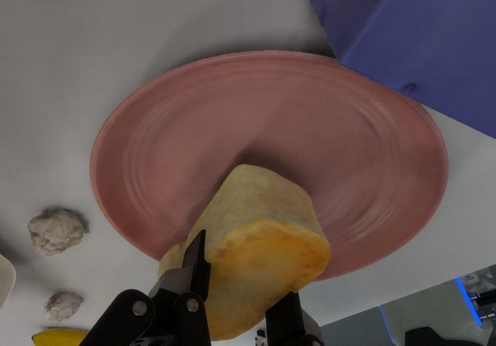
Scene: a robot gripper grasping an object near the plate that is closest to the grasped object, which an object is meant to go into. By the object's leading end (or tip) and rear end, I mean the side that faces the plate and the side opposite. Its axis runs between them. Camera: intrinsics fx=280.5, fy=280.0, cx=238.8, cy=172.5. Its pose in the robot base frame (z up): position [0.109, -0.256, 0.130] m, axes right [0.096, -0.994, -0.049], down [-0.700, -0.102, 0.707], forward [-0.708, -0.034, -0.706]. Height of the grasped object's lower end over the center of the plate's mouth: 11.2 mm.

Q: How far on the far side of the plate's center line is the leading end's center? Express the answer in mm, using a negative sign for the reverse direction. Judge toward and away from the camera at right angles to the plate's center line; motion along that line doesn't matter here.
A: 9.6
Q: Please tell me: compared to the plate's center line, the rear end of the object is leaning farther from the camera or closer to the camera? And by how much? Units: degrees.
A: Closer, 10.7°
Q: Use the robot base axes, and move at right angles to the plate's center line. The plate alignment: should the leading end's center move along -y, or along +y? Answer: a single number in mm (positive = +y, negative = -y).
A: -16.5
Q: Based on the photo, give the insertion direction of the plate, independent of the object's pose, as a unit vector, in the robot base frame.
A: [0.00, 0.00, -1.00]
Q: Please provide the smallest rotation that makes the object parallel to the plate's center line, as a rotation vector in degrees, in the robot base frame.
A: [-4, -11, 0]
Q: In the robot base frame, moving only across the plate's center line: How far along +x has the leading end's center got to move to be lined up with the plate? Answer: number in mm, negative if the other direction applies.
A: 11.1
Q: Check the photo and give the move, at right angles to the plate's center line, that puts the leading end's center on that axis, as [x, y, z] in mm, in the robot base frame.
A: [11.1, -16.5, 0.0]
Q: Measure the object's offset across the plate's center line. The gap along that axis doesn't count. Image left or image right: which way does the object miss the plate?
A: Image left
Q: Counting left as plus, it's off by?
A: 17.5 mm
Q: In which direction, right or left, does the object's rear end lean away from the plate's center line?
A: Right
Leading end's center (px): (231, 240)
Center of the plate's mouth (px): (260, 217)
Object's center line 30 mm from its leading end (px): (231, 284)
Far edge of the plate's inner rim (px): (254, 284)
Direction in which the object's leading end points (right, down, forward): [-0.04, -0.56, 0.82]
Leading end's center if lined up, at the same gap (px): (260, 232)
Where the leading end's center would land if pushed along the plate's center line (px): (232, 224)
